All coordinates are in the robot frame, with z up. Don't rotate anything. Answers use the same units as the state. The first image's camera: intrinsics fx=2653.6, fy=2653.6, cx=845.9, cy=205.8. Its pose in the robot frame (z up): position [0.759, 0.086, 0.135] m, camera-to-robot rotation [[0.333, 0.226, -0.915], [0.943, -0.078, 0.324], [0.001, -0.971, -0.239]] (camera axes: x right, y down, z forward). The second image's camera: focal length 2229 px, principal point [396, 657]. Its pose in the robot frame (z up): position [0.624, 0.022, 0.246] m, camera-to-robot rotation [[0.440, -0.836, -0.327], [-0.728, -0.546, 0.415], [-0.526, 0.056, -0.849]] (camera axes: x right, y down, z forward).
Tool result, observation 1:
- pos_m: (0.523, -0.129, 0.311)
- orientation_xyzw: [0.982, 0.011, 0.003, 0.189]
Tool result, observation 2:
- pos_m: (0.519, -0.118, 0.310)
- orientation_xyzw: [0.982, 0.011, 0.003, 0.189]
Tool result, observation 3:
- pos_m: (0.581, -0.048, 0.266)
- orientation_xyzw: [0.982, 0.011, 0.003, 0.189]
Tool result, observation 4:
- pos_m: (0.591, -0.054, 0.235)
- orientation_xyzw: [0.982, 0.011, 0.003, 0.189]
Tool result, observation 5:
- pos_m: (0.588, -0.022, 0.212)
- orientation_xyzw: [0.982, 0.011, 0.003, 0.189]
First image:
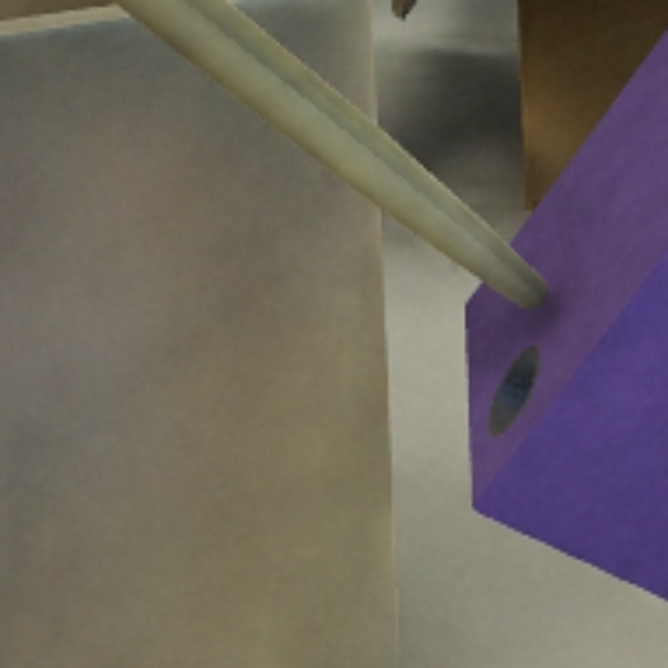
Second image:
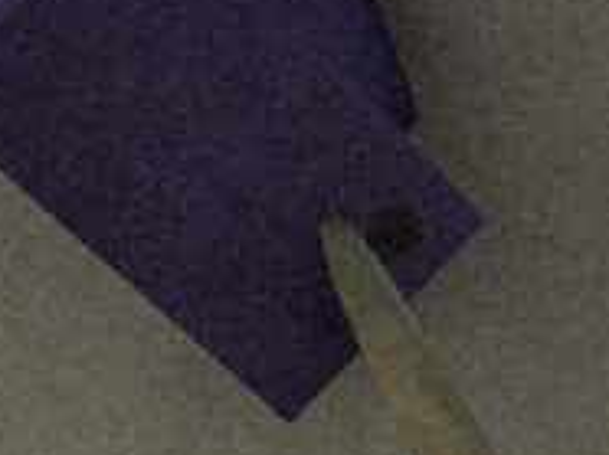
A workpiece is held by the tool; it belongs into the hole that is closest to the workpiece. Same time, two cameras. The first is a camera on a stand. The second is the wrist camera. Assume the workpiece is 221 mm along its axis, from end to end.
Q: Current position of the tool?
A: (0.588, -0.022, 0.212)
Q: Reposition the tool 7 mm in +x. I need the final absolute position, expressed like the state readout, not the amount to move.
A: (0.595, -0.022, 0.212)
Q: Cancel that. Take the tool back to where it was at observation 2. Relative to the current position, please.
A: (-0.069, -0.096, 0.098)
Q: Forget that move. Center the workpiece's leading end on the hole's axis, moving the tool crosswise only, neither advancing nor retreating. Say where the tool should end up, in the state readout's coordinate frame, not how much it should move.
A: (0.589, -0.025, 0.207)
